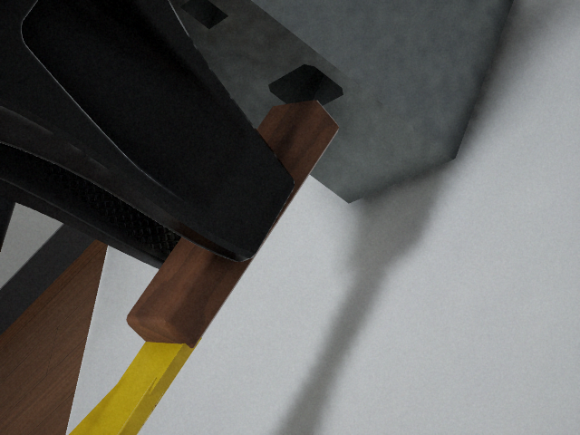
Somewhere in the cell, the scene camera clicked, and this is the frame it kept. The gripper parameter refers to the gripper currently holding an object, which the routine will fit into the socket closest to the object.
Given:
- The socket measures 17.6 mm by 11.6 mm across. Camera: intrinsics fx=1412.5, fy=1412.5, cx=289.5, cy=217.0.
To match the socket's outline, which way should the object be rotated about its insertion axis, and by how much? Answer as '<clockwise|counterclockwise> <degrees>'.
counterclockwise 10
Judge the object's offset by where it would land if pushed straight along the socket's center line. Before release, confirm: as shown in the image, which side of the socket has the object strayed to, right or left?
Right
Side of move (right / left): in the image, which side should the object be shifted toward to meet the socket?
Left
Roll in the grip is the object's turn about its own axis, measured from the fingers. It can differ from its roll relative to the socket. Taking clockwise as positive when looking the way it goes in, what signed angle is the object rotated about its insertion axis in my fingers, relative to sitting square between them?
12°
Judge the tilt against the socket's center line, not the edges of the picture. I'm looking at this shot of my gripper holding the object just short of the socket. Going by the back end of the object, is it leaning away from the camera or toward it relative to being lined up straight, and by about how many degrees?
Away from the camera, 4°
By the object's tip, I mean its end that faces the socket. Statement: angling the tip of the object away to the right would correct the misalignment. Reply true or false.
false
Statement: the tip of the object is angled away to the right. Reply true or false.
true
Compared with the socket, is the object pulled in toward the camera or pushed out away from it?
Pulled in
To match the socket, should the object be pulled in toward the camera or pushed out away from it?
Pushed out
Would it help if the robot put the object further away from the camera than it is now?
Yes
